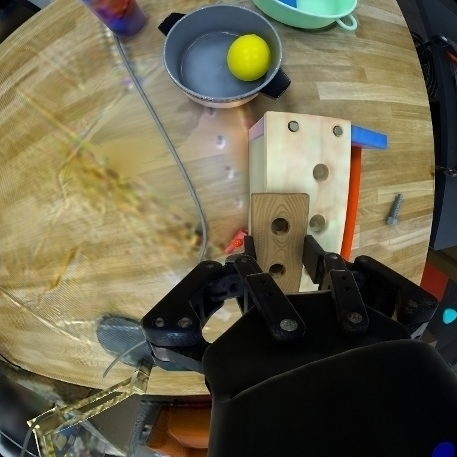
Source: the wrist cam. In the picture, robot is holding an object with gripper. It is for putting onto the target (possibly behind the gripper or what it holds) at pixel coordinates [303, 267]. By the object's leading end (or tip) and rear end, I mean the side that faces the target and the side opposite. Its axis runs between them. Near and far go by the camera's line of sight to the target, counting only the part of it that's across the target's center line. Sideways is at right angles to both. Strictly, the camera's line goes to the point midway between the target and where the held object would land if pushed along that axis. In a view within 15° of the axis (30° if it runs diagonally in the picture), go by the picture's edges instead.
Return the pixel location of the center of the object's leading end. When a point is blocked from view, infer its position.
(277, 247)
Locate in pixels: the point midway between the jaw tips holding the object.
(277, 246)
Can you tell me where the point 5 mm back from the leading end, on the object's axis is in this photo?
(278, 250)
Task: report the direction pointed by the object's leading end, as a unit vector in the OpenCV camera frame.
[0.05, -0.34, 0.94]
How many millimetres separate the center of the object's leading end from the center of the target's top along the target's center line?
5 mm
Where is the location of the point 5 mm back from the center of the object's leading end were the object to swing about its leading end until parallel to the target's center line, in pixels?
(278, 250)
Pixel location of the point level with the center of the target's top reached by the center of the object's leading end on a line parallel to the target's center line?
(275, 245)
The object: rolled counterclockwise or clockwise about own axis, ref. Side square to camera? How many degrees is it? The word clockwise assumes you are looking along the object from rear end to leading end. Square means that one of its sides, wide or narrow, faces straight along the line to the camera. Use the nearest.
clockwise, 21.8 degrees
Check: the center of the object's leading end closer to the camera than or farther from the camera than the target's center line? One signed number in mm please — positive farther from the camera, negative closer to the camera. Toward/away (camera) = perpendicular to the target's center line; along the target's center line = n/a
-33
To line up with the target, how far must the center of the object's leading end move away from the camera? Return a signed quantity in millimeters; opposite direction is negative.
+33
